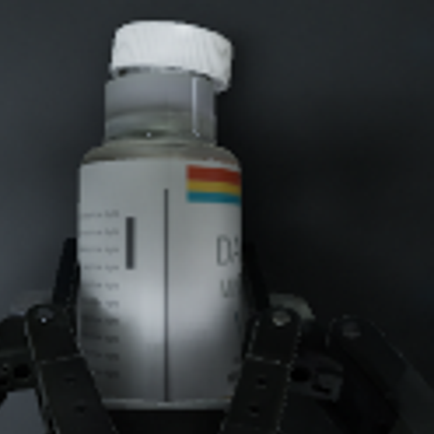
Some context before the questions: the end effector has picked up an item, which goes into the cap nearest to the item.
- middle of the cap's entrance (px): (169,80)
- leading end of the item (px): (160,87)
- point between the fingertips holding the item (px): (159,259)
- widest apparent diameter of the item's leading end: 108 px
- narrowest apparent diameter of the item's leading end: 27 px
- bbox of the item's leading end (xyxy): [106, 72, 214, 99]
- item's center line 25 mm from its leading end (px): (159,164)
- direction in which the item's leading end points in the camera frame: [0.00, -0.99, 0.17]
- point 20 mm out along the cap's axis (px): (161,139)
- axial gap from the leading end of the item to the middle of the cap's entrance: 4.1 mm
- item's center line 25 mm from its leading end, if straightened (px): (150,163)
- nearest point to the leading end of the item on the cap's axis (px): (167,92)
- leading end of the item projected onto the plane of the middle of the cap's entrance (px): (162,74)
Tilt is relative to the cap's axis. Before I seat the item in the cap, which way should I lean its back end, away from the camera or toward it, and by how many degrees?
Away from the camera, by 3 degrees.
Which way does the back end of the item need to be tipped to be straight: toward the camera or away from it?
The back end needs to be tipped away from the camera.
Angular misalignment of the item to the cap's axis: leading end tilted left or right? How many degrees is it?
7° left
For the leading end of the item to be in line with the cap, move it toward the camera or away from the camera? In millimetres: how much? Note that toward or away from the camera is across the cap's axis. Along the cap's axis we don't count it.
Unclear from this view: probably between 11.0 mm toward and 12.0 mm away. A closer look or another angle would help.
